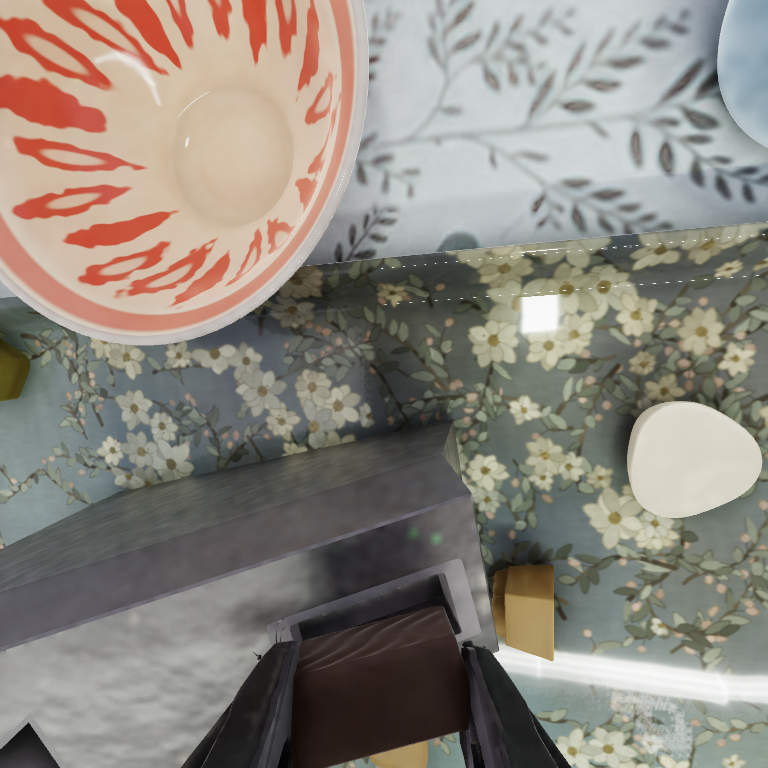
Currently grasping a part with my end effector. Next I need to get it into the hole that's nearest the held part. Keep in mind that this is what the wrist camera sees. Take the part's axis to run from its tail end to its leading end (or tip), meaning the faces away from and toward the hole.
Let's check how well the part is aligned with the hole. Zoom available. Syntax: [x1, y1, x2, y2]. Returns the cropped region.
[180, 430, 510, 760]
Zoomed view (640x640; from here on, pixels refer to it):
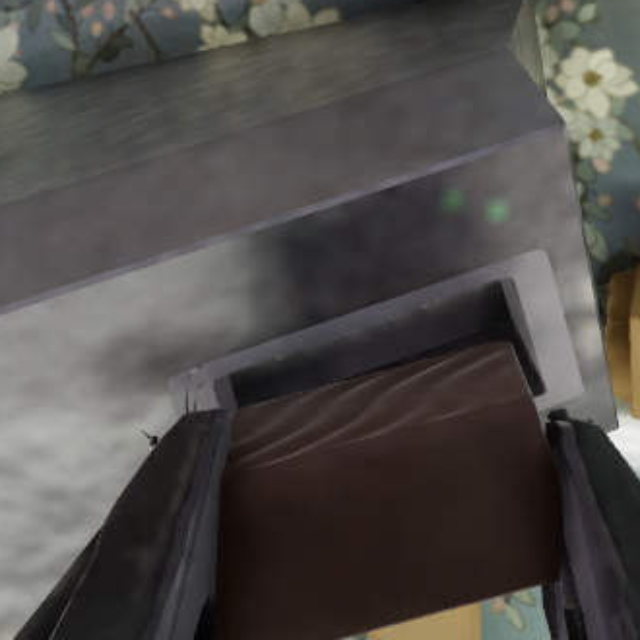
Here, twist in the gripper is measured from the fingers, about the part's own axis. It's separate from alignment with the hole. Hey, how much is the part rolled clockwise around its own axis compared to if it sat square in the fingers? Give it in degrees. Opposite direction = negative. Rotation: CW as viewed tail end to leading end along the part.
-16
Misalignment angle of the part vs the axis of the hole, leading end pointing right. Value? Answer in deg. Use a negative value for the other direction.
6
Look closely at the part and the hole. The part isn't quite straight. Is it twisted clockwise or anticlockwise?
clockwise
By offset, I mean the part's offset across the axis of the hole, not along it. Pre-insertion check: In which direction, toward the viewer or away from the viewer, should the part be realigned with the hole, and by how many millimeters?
Toward the viewer, 1.6 mm
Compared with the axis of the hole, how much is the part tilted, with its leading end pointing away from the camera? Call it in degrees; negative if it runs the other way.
29
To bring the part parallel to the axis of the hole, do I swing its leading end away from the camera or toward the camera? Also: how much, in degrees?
29° toward
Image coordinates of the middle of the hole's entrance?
[383, 388]
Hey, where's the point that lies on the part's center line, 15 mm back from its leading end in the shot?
[386, 500]
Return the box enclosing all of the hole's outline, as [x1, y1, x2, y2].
[202, 271, 547, 503]
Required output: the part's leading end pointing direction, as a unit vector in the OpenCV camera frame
[0.00, 0.16, 0.99]
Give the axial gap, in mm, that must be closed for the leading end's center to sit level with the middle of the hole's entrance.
5.2 mm
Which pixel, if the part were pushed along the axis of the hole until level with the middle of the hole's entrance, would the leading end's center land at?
[378, 401]
